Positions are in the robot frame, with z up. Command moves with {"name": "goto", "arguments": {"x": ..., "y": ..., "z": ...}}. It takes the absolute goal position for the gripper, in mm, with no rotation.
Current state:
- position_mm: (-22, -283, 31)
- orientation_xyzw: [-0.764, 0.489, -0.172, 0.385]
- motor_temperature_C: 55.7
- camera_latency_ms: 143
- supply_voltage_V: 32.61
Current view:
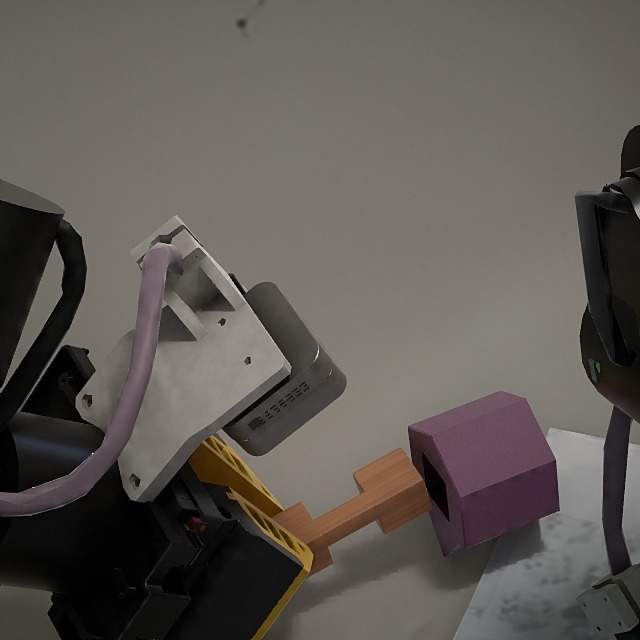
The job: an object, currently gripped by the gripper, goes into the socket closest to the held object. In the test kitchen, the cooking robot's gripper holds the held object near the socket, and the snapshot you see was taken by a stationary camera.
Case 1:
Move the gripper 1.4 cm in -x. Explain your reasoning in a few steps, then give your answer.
Now at (-22, -283, 31)
Move by (-14, 0, 0)
x: -22 - 14 = -36
y: -283 + 0 = -283
z: 31 + 0 = 31
So: {"name": "goto", "arguments": {"x": -36, "y": -283, "z": 31}}
